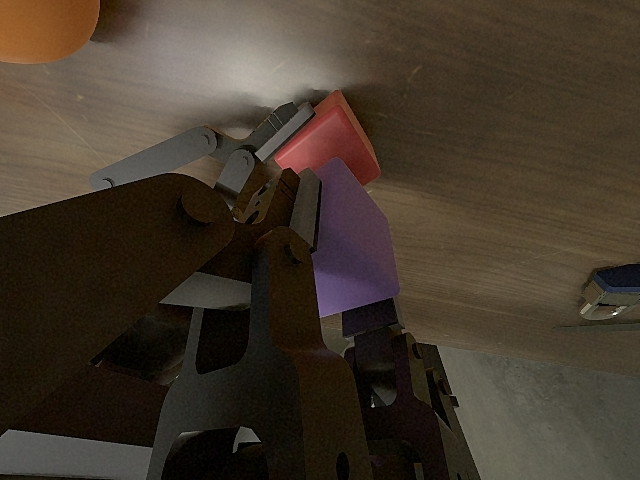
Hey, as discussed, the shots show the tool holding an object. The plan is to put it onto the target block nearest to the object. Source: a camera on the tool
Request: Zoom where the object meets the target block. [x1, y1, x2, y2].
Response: [180, 10, 460, 290]
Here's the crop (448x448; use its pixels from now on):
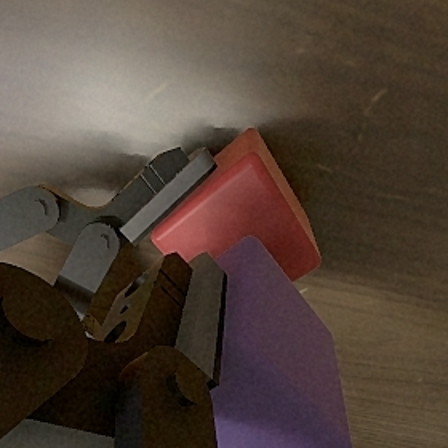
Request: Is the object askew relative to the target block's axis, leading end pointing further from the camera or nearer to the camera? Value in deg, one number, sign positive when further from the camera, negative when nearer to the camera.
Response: -4
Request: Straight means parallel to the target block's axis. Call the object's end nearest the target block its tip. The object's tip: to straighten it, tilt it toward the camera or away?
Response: Away, by 4°.
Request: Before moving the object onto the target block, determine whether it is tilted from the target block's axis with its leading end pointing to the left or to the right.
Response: right
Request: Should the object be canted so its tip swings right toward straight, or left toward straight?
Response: Left
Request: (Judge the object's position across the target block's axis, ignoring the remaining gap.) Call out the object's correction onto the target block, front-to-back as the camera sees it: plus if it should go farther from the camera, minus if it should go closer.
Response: -12 mm
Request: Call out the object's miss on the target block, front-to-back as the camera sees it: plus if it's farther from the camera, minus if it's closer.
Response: +12 mm
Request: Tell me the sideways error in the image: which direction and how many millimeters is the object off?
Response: Right, 1 mm
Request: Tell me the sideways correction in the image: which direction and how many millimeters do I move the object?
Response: Left, 1 mm
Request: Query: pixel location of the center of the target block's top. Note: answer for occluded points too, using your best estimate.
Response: [237, 252]
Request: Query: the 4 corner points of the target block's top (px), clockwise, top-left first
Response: [149, 239], [253, 152], [323, 264], [226, 324]
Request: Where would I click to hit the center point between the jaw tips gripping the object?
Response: [244, 360]
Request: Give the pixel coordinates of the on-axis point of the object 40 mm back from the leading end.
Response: [226, 436]
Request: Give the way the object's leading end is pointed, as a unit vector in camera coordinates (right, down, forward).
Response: [0.09, -0.71, 0.69]
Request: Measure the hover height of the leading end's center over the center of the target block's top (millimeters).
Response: 22 mm
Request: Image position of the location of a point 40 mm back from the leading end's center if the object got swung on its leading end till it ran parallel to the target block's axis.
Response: [235, 430]
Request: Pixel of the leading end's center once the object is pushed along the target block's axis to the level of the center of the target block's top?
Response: [239, 284]
